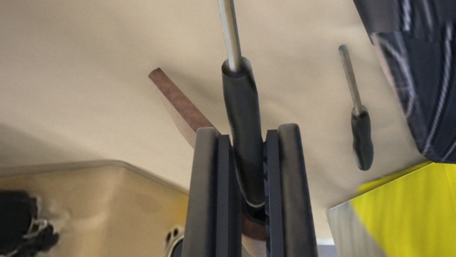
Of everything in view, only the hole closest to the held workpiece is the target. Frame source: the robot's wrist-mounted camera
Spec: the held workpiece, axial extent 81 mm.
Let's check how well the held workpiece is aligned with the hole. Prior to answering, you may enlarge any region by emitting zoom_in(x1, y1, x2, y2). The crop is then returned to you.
zoom_in(200, 137, 320, 257)
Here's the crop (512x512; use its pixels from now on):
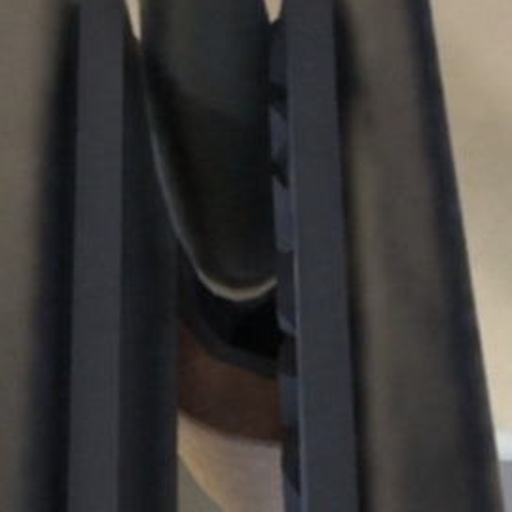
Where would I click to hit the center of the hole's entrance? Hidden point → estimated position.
[279, 261]
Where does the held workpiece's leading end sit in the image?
[240, 259]
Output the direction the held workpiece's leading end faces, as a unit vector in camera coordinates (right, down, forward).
[0.12, 0.57, 0.82]
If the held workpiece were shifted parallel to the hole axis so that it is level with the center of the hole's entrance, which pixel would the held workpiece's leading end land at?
[243, 271]
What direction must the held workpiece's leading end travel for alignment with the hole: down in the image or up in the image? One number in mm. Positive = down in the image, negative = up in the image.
-0.5
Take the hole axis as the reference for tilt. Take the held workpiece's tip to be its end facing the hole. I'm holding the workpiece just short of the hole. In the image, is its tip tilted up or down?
Down
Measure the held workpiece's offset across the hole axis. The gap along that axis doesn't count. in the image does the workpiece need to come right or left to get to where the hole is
right
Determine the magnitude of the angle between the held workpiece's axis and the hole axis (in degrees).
12.1
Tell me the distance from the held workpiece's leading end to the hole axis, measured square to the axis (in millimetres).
2.1
